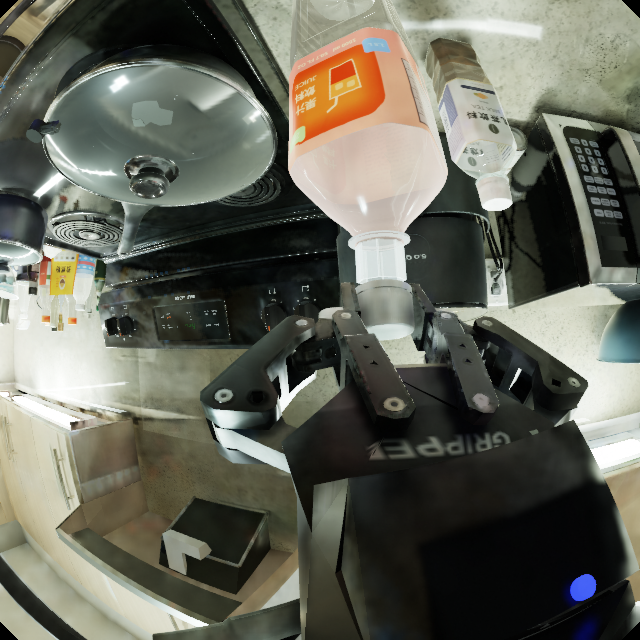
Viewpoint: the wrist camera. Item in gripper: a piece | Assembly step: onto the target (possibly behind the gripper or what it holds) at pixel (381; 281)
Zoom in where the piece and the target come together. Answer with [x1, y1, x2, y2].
[320, 260, 420, 360]
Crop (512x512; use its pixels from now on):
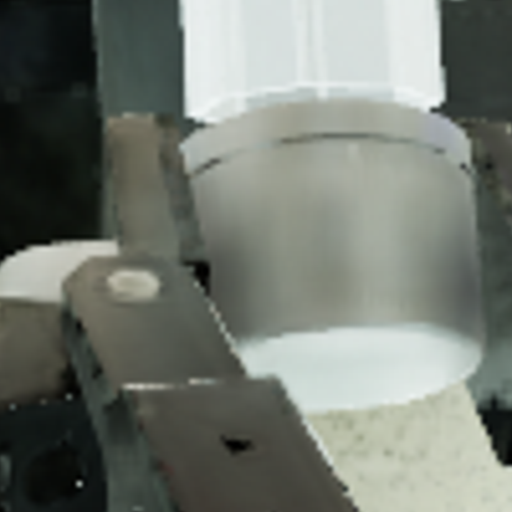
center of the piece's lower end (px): [318, 160]
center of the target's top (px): [313, 110]
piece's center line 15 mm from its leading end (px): [330, 294]
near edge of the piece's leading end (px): [313, 90]
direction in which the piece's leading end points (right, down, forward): [0.00, -0.94, 0.34]
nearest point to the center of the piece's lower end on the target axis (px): [316, 156]
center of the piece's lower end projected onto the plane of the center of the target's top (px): [316, 114]
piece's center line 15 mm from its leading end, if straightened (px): [326, 303]
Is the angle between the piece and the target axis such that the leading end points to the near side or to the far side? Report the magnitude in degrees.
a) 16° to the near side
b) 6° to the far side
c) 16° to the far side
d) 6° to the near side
c
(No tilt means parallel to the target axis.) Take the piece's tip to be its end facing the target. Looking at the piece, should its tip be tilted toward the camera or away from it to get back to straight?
toward
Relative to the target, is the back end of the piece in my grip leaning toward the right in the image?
Yes
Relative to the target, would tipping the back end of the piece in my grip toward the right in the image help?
No
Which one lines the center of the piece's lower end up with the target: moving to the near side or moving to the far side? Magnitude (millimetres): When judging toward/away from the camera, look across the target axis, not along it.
Hard to tell from this view: probably between 11 mm to the near side and 2 mm to the far side. I'd look again from closer, or from another side.
